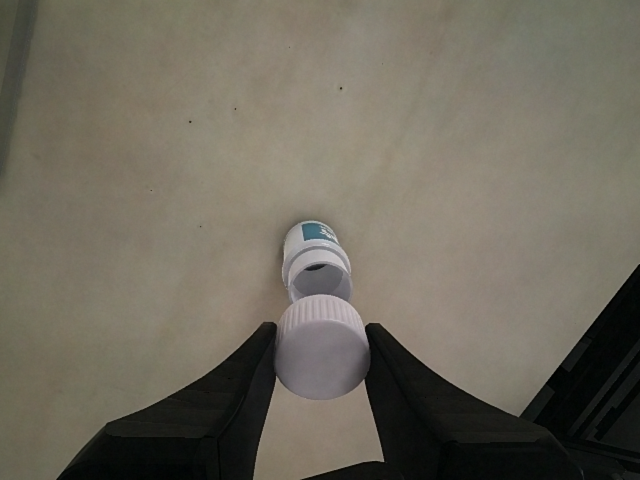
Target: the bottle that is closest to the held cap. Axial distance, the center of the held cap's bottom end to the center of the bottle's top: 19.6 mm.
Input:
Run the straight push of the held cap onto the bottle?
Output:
Not yet. Swing the held cap's tail end 4 degrees right, pivoting on its leading end. Move the held cap 4.0 mm right and 8.2 mm towards the camera. Then guide it straight on.
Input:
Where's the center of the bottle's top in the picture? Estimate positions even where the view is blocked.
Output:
(321, 291)
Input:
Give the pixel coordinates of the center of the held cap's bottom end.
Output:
(320, 332)
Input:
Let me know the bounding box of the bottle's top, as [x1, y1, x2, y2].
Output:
[288, 261, 352, 319]
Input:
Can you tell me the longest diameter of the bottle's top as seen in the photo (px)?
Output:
65 px
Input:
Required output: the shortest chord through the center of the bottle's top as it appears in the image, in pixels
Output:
58 px
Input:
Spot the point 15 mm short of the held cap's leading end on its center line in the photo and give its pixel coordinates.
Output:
(322, 356)
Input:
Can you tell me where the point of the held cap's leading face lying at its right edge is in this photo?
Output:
(362, 325)
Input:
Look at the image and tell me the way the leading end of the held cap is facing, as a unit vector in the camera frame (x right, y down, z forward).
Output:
[-0.04, -0.28, 0.96]
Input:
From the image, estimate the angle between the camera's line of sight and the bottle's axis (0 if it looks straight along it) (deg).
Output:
28 degrees
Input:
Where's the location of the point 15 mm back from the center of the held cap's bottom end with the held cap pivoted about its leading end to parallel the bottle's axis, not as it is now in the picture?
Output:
(324, 357)
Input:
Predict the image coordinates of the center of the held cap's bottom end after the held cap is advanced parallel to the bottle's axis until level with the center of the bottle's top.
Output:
(316, 308)
